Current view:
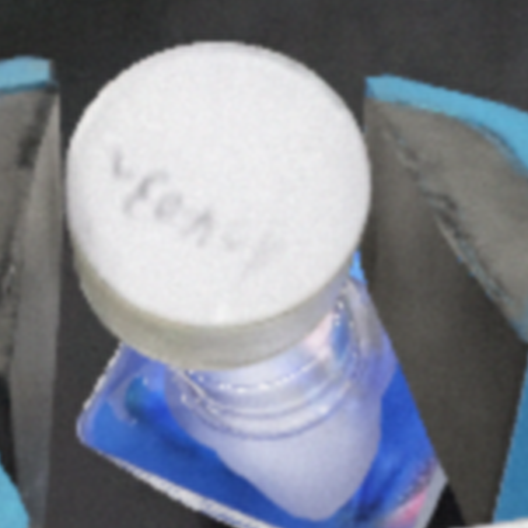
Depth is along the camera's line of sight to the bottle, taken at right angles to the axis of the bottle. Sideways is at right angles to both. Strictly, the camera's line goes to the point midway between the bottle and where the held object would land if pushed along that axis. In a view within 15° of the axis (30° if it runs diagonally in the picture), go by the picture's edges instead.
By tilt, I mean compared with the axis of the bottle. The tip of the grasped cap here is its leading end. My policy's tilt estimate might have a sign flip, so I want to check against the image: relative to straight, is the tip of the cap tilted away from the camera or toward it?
The tip is tilted away from the camera.
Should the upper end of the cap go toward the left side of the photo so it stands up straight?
Yes
